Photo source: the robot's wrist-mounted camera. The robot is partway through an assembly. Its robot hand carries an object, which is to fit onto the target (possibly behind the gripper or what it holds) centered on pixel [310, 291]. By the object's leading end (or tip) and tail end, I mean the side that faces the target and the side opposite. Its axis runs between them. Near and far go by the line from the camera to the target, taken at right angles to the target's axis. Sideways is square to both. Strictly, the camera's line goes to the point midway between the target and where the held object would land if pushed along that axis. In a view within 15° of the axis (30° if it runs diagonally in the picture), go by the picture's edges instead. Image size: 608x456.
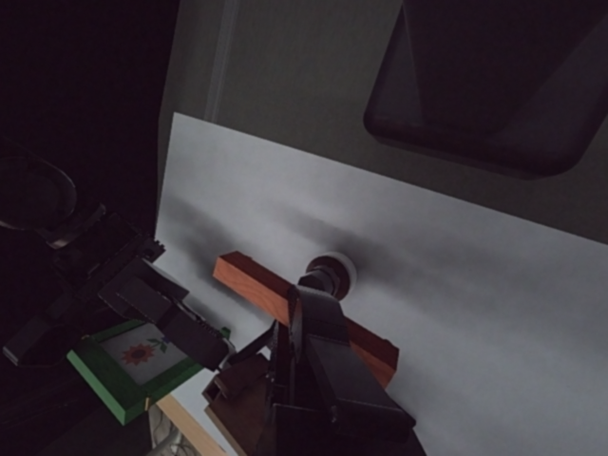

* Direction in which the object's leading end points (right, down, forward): [0.43, -0.13, 0.89]
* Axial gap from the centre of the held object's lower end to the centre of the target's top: 6.1 mm
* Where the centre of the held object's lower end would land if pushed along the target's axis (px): [314, 293]
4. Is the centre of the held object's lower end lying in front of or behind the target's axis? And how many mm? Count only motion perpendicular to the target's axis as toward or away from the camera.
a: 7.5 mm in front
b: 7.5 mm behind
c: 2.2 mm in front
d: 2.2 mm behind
c
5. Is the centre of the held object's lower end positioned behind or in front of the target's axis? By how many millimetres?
In front, 2.2 mm
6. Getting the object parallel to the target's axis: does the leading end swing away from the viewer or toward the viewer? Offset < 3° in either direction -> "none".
none
